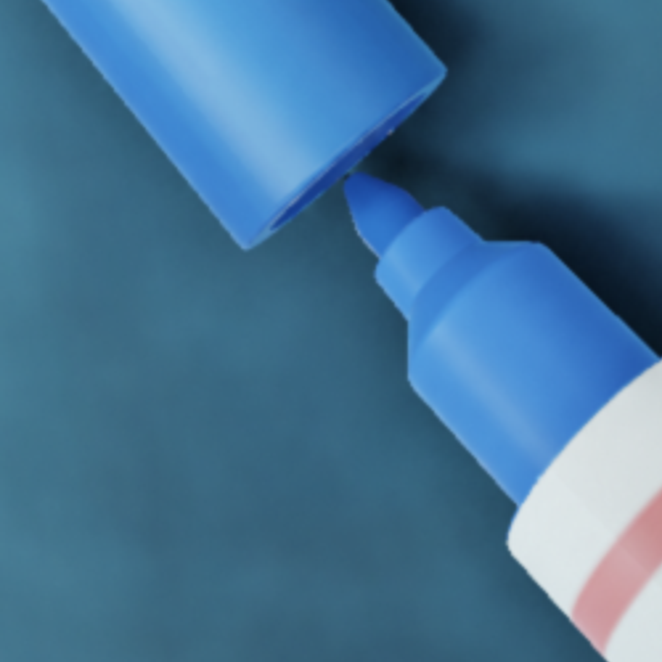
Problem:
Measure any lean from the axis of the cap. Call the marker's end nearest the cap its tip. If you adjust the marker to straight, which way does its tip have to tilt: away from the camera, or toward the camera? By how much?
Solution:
Toward the camera, 18 degrees
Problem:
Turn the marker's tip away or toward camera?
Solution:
toward
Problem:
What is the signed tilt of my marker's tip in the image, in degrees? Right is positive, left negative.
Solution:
-3°
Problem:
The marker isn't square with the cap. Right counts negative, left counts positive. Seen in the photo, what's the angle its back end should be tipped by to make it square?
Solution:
3°
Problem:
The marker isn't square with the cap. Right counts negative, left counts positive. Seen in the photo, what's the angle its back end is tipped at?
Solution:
-3°
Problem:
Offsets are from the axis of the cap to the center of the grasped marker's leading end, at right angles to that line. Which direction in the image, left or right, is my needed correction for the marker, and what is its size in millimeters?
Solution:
Right, 1 mm
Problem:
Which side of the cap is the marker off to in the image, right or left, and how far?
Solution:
Left, 1 mm
